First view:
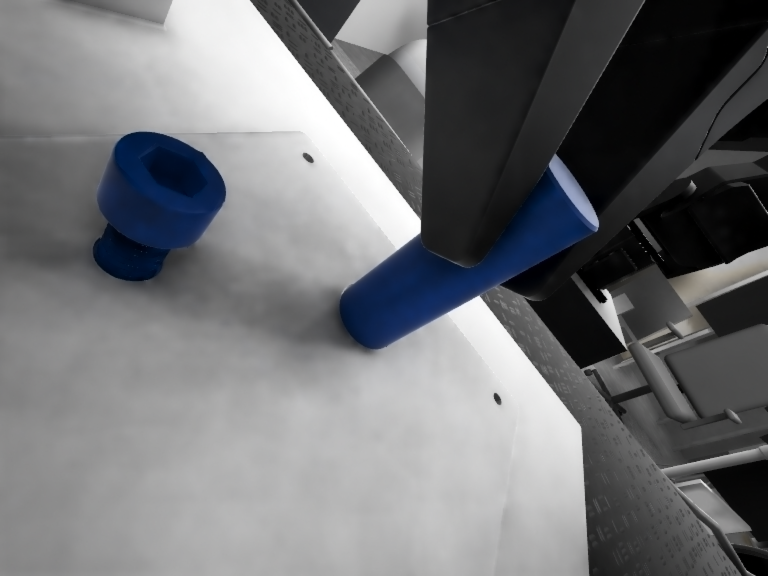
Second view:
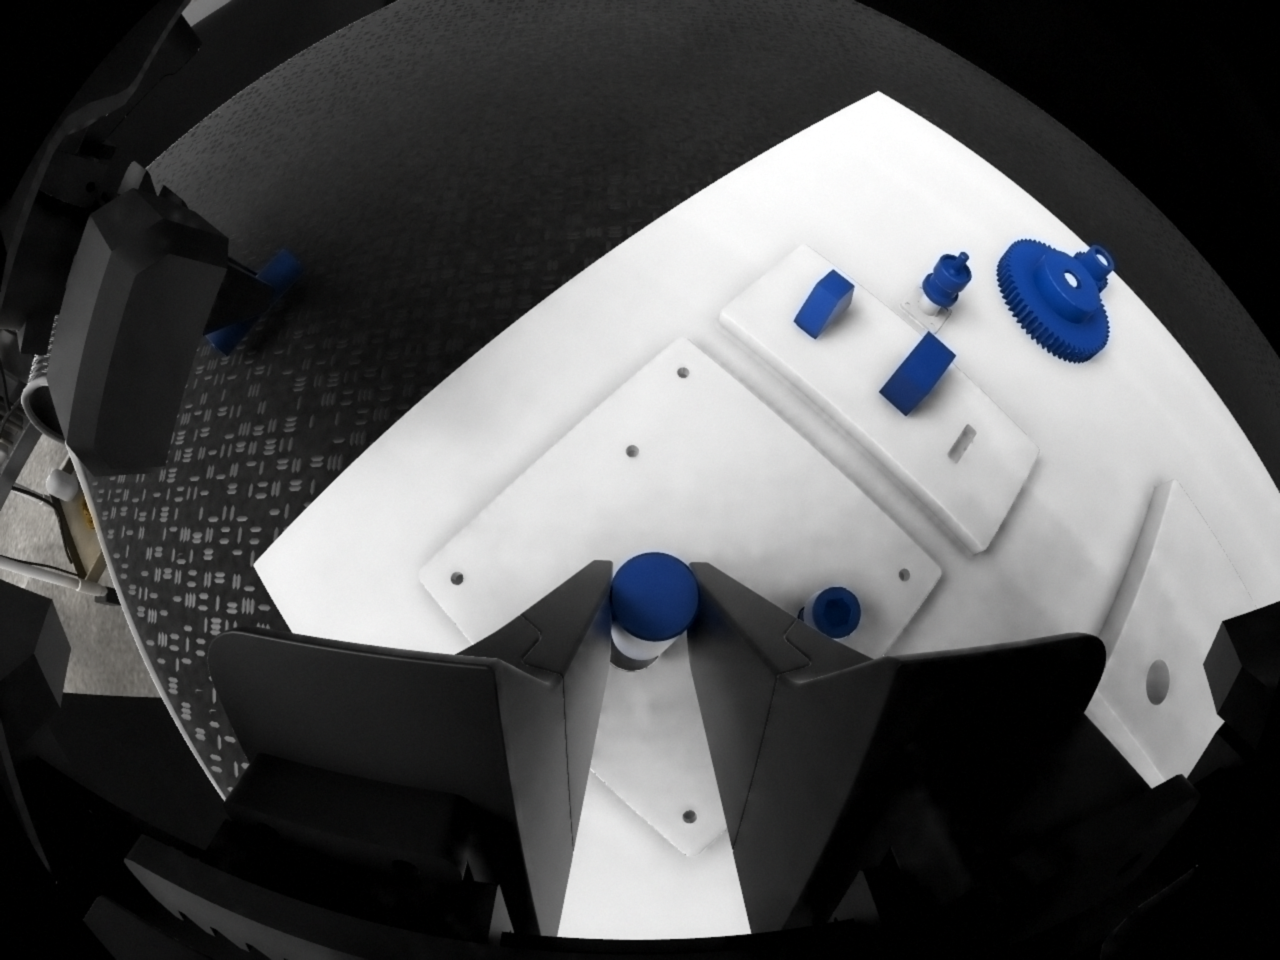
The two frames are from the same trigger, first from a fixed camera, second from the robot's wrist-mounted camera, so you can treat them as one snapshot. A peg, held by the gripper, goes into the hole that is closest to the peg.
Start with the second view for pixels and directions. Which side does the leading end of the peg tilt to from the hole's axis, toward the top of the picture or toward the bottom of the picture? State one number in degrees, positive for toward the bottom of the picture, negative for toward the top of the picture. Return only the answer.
4

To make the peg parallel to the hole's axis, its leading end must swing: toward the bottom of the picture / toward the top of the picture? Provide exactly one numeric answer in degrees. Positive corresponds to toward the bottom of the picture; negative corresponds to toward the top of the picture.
-4

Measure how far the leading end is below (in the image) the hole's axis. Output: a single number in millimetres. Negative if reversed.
-2

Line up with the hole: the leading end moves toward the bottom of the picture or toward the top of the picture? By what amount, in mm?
2 mm down

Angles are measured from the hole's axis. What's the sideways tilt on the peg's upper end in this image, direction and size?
Right, 2°
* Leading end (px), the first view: (366, 317)
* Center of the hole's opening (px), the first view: (369, 314)
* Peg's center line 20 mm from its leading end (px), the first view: (429, 276)
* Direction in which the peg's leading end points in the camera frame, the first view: [-0.65, 0.45, 0.61]
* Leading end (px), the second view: (641, 630)
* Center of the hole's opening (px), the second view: (631, 639)
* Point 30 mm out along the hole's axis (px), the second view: (629, 634)
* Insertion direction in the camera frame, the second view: [0.00, 0.32, 0.95]
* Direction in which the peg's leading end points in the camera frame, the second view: [-0.04, 0.39, 0.92]
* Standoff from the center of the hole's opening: 2 mm
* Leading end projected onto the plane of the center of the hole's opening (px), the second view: (641, 630)
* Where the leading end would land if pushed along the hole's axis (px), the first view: (362, 320)

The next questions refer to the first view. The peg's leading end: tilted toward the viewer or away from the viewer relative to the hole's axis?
Away

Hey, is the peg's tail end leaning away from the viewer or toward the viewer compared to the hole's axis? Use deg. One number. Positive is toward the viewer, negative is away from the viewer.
5
